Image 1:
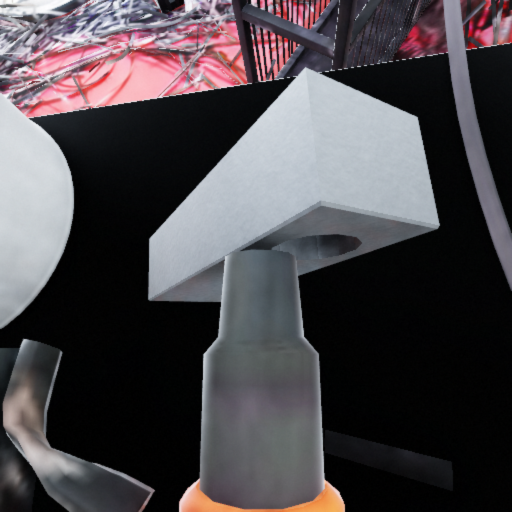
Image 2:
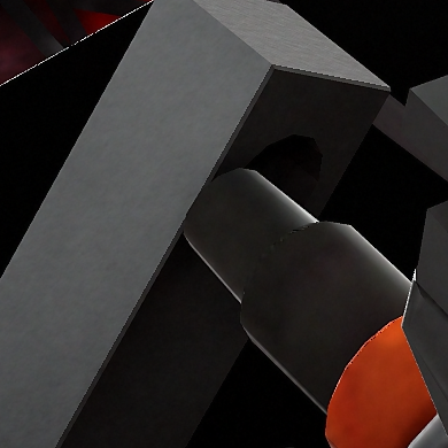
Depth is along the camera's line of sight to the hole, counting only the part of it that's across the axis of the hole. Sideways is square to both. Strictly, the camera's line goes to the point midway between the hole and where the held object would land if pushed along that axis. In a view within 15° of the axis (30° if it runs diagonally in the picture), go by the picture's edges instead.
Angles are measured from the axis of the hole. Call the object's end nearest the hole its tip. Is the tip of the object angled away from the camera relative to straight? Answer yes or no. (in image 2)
yes
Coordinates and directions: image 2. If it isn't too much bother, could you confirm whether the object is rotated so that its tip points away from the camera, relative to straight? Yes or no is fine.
Yes
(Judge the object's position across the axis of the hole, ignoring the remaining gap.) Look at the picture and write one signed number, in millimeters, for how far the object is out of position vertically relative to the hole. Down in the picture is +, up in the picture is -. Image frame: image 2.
+6.5 mm
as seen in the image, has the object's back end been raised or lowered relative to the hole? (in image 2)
it's been lowered.
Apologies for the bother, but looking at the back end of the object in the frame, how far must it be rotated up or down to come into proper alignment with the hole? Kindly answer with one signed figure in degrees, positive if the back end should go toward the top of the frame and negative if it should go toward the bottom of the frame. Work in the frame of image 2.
+3°
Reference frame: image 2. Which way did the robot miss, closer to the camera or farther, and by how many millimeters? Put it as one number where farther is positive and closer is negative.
-10.3 mm
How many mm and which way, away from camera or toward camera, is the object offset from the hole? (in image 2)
10.3 mm toward the camera.
